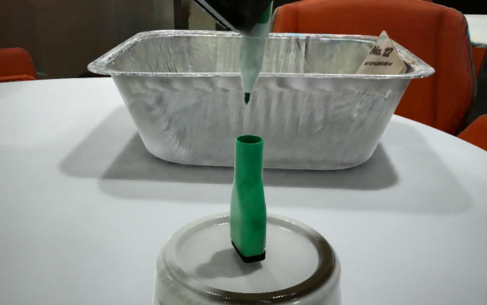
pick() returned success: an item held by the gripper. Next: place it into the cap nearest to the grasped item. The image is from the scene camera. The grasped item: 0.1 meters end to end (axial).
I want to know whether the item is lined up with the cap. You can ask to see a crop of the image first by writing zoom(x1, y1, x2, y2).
zoom(170, 0, 340, 170)
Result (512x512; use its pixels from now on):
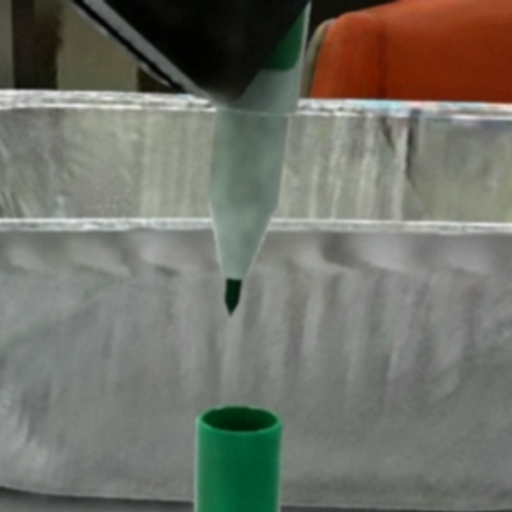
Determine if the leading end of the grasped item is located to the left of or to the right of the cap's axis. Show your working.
Bottom at (230, 317), cap at (239, 419)
Gap along the axis ≈ 13.3 mm
Pushed straight in, it lands at (227, 422)
Its miss has a component of 11.9 px to the left
Scale that way ≈ 8.1 px/mm
Offset = 11.9 / 8.1 = 1.5 mm
Final answer: left
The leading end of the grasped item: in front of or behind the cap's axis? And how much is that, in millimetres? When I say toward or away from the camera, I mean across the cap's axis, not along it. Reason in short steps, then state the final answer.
Bottom at (230, 317), cap at (239, 419)
Gap along the axis ≈ 13.3 mm
Pushed straight in, it lands at (227, 422)
Its miss has a component of 3.4 px toward the viewer
Scale that way ≈ 2.7 px/mm
Offset = 3.4 / 2.7 = 1.3 mm
Final answer: 1.3 mm in front
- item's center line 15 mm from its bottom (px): (243, 193)
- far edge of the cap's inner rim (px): (239, 407)
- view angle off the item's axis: 77 deg
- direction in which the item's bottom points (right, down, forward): [-0.11, 0.94, 0.31]
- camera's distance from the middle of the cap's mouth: 19.8 cm
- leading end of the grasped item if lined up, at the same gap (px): (242, 315)
